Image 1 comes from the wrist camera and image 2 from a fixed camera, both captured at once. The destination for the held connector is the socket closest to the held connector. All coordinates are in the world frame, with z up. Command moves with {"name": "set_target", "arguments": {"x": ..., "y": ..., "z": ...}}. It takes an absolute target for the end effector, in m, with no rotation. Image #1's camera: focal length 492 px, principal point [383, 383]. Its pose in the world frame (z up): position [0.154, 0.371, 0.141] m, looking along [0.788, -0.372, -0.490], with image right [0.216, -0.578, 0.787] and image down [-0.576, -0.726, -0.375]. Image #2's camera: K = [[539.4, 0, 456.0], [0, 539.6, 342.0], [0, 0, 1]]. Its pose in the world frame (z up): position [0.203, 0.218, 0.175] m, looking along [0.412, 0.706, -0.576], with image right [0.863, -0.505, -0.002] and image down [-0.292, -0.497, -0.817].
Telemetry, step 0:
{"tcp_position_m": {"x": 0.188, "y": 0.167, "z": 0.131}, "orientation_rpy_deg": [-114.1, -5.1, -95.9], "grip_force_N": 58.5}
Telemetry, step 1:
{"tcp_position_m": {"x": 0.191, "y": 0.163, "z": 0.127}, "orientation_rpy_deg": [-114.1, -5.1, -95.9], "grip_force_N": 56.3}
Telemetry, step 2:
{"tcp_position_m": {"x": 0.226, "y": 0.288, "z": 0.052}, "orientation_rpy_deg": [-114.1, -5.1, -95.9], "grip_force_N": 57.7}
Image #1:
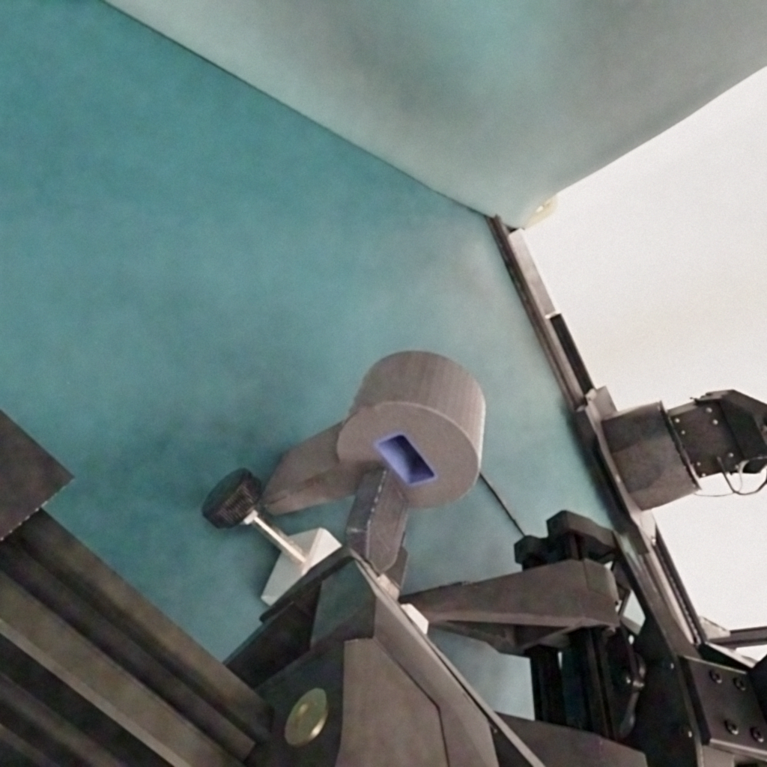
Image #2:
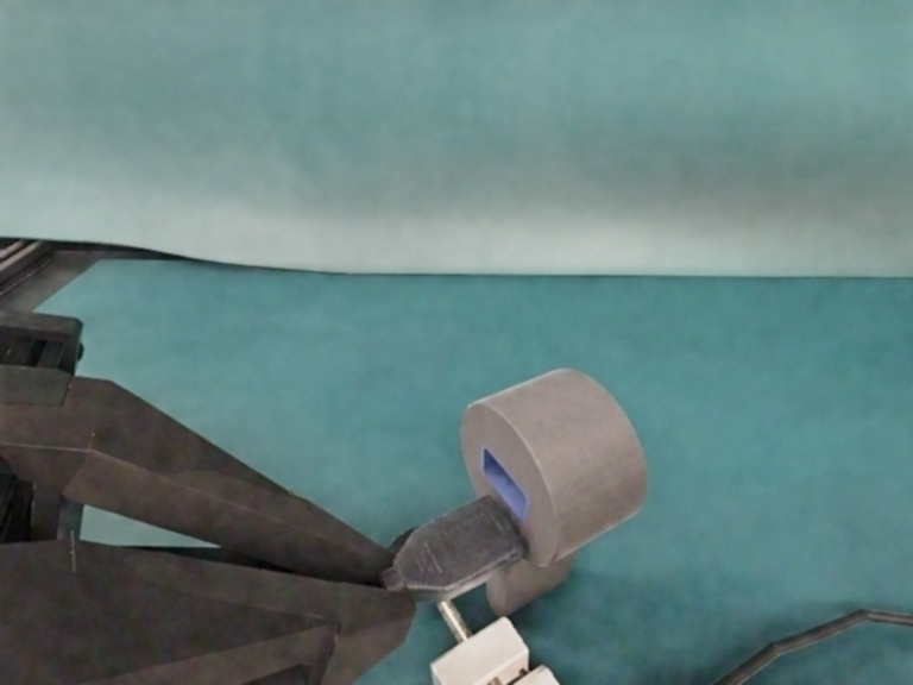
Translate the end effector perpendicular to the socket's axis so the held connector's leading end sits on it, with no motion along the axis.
{"name": "set_target", "arguments": {"x": 0.226, "y": 0.293, "z": 0.062}}
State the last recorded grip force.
57.7 N
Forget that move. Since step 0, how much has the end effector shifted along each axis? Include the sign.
{"x": 0.038, "y": 0.121, "z": -0.079}
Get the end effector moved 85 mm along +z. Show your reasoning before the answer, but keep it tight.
Now at {"x": 0.226, "y": 0.288, "z": 0.052}
Move by {"x": 0.000, "y": 0.000, "z": 0.085}
x: 0.226 + 0.000 = 0.226
y: 0.288 + 0.000 = 0.288
z: 0.052 + 0.085 = 0.137
=> {"name": "set_target", "arguments": {"x": 0.226, "y": 0.288, "z": 0.137}}
